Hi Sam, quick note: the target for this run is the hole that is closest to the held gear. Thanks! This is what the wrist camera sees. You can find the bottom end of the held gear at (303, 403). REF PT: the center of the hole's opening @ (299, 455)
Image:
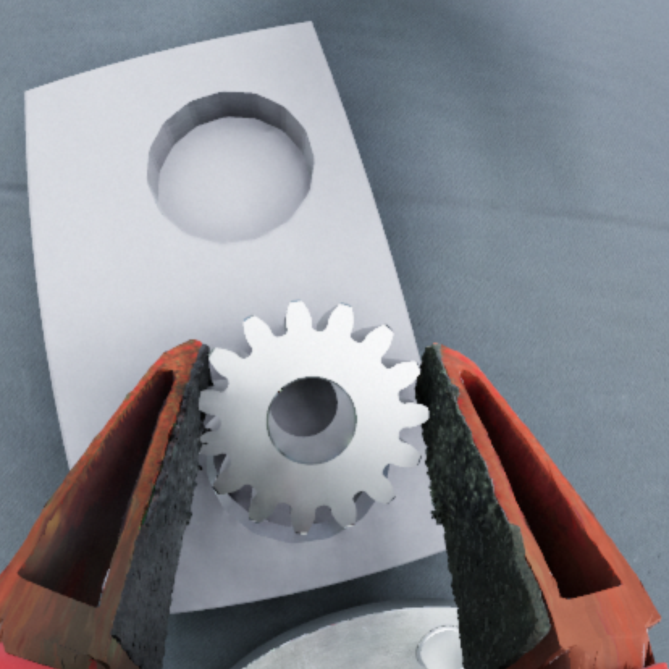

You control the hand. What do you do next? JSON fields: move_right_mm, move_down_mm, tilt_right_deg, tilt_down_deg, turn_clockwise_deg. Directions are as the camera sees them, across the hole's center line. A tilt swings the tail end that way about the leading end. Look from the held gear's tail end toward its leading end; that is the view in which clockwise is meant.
{"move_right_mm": -0.3, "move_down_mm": 13.3, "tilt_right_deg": 0, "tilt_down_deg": -4, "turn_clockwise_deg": 0}
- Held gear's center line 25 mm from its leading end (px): (311, 420)
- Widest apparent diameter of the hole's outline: 186 px
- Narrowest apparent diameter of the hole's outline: 179 px
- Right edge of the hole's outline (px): (392, 451)
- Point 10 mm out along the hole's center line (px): (301, 461)
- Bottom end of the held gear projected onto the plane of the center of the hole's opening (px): (300, 401)
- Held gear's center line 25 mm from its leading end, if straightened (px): (312, 409)
